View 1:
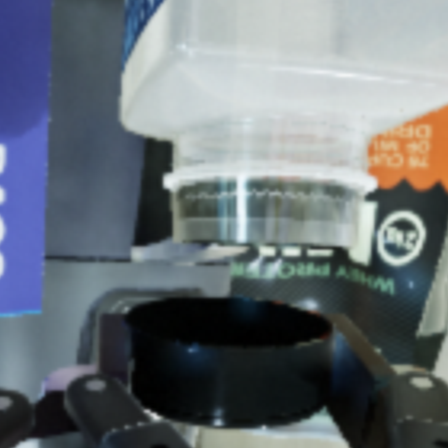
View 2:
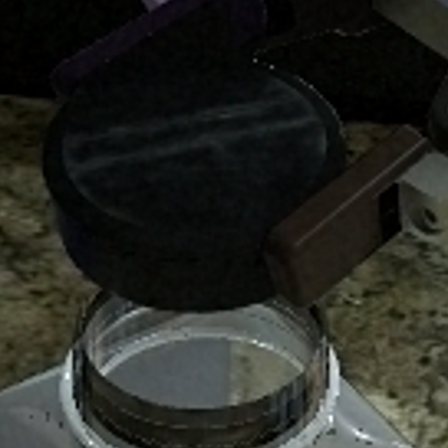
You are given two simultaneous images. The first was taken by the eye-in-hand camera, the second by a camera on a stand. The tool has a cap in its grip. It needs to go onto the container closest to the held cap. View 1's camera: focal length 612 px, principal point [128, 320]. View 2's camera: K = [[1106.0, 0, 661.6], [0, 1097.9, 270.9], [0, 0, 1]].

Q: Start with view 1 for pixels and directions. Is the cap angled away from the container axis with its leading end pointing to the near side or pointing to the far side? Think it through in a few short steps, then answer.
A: If it were straight, the cap would be seen about 95° from end-on
It's seen about 105° from end-on
Its back end leans 105 - 95 = 10° to the far side, so its leading end points to the near side
Answer: near side
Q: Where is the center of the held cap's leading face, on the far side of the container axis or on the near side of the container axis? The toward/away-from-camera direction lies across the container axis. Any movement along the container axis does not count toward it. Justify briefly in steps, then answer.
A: View 1: leading end at [226, 318], container at [262, 245]
View 2: leading end at [209, 209], container at [206, 324]
Let g be the gap along the axis, d the offset away from view 1's camera, and s the offset to the right in view 1
s ≈ -8.3 mm
In view 1 it looks 19.2 mm out along the axis: 1.0 g + 0.03 d = 19.2
In view 2 it looks 0.1 mm across the axis (right is positive): -0.6 d + 0.8 s = 0.1
Solving: g = 19.5 mm, d = -11.2 mm
Answer: near side
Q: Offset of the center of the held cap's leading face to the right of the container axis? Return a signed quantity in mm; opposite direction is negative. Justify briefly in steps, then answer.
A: Leading end at [226, 318], container at [262, 245]
Gap along the axis ≈ 19.6 mm
Pushed straight on, it lands at [230, 242]
Its miss has a component of 31.7 px left
Scale that way ≈ 3.84 px/mm
Offset = 31.7 / 3.84 = 8.3 mm
Answer: -8.3
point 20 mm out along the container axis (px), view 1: [257, 318]
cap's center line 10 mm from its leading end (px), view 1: [224, 354]
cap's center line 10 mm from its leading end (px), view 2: [204, 176]
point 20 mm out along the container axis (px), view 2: [208, 253]
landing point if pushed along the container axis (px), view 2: [208, 279]
